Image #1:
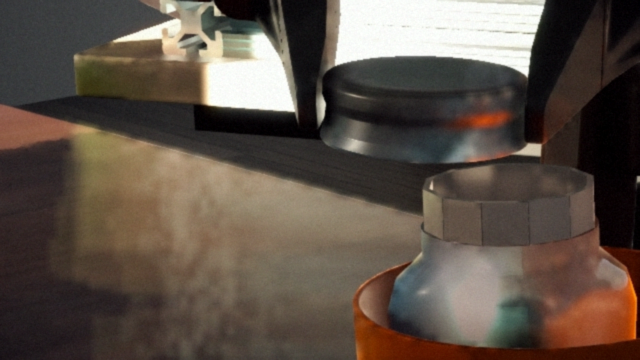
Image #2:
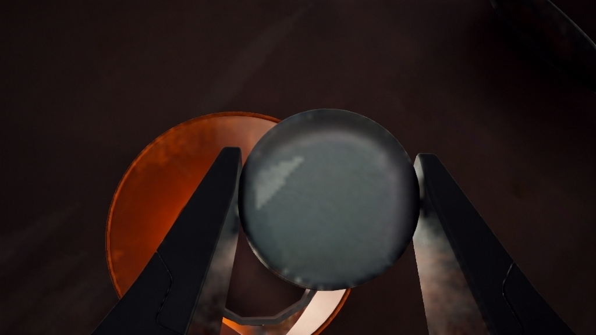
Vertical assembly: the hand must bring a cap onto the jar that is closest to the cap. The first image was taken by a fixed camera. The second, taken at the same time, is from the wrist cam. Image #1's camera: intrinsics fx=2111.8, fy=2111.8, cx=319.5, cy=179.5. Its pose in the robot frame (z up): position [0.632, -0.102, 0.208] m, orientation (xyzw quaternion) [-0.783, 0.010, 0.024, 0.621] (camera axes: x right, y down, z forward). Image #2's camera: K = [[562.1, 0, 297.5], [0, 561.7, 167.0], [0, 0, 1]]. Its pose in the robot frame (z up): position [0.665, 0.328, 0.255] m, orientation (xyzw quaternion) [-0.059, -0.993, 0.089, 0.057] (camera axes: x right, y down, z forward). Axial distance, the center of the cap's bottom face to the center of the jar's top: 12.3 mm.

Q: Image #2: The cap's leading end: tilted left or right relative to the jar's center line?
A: right
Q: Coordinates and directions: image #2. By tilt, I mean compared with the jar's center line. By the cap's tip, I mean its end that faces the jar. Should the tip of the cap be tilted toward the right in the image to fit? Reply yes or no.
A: no
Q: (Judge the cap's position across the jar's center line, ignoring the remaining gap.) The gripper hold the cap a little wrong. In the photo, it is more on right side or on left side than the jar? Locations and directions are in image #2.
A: Right side
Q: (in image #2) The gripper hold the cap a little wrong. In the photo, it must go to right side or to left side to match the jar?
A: Left side
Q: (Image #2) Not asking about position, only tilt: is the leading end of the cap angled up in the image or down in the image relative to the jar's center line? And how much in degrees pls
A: down, 1.2°
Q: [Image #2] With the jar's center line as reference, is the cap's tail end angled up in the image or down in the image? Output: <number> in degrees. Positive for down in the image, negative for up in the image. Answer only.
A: -1.2
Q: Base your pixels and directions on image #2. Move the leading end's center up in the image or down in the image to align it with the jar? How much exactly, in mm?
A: down, 12.4 mm
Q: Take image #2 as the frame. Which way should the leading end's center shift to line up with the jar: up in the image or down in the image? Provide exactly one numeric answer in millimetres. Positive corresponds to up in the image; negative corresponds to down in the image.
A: -12.4
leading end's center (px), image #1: (424, 138)
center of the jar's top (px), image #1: (508, 182)
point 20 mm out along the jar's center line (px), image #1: (505, 87)
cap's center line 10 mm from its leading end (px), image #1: (425, 89)
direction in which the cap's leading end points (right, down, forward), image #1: [-0.01, 0.97, 0.26]
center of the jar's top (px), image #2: (258, 256)
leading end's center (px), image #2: (325, 203)
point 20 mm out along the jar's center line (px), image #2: (261, 253)
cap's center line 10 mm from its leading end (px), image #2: (328, 197)
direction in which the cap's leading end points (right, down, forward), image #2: [-0.04, 0.20, 0.98]
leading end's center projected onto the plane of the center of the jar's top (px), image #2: (318, 209)
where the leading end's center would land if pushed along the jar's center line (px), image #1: (426, 197)
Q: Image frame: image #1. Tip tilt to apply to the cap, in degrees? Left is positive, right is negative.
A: -3.7°
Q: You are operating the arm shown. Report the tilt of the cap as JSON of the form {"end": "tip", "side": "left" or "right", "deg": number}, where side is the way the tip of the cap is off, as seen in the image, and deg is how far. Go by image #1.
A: {"end": "tip", "side": "left", "deg": 3.7}
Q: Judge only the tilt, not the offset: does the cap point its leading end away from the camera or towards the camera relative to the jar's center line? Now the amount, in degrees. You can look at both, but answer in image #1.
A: away, 1.5°
